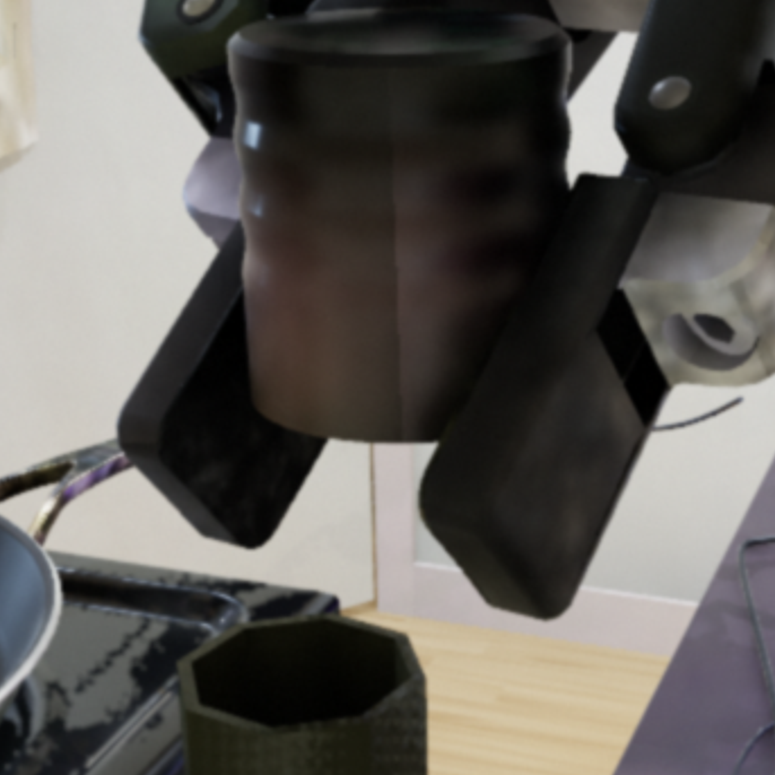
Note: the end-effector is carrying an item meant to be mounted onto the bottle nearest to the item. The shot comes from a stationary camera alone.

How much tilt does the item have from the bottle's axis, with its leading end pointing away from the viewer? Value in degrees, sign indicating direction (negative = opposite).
-1
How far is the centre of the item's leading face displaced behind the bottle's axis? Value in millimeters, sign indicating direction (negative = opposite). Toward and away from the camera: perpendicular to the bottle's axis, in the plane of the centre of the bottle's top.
1.1
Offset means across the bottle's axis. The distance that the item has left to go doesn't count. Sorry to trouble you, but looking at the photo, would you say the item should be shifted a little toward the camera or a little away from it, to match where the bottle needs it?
toward
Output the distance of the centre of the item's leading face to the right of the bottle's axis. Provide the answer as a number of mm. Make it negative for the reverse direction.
11.8
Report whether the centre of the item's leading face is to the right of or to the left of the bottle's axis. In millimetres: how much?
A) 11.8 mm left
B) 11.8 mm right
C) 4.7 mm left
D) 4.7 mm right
B
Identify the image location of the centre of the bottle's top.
(300, 670)
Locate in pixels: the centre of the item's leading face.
(412, 387)
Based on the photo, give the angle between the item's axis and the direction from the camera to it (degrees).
71 degrees
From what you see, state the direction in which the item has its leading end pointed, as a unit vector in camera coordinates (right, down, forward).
[0.00, 0.94, 0.35]
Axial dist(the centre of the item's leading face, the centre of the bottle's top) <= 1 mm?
No
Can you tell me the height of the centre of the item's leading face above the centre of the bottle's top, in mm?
29.8 mm
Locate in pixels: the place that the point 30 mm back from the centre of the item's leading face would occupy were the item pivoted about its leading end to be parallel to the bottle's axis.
(407, 77)
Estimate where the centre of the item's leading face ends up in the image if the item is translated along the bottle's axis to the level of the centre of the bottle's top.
(417, 659)
